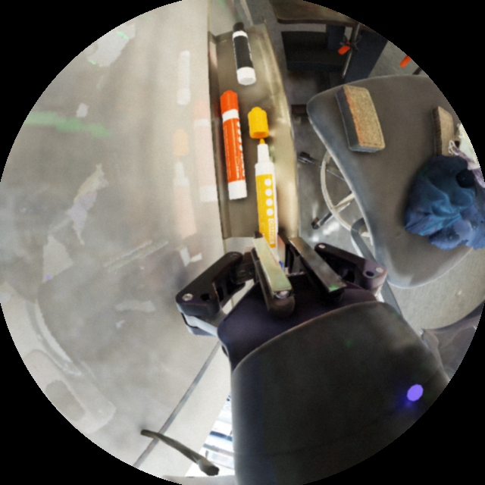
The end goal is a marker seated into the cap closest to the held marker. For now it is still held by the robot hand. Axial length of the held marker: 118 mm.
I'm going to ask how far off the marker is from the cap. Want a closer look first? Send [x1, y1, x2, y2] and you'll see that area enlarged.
[210, 100, 310, 200]
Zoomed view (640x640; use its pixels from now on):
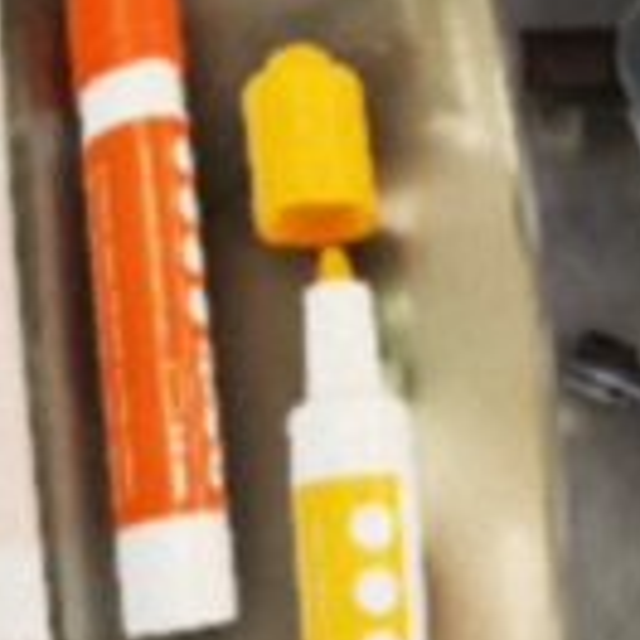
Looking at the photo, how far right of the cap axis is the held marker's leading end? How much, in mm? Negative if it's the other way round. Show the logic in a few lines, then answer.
Leading end at (332, 250), cap at (317, 225)
Gap along the axis ≈ 5.8 mm
Pushed straight in, it lands at (328, 215)
Its miss has a component of 11.7 px right
Scale that way ≈ 6.84 px/mm
Offset = 11.7 / 6.84 = 1.7 mm
Final answer: 1.7
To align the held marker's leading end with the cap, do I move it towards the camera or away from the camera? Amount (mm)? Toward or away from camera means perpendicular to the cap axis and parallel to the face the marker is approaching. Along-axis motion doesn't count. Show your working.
Leading end at (332, 250), cap at (317, 225)
Gap along the axis ≈ 5.8 mm
Pushed straight in, it lands at (328, 215)
Its miss has a component of 8.4 px towards the camera
Scale that way ≈ 2.66 px/mm
Offset = 8.4 / 2.66 = 3.2 mm
Final answer: 3.2 mm away
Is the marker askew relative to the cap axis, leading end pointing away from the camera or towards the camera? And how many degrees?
1 degree towards
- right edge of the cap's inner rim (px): (365, 221)
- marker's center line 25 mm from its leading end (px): (351, 410)
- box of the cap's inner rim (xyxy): [271, 205, 364, 243]
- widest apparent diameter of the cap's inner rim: 94 px
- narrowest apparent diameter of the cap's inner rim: 37 px
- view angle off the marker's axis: 69 degrees
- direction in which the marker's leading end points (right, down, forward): [-0.09, -0.97, -0.21]
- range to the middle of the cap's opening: 17.3 cm
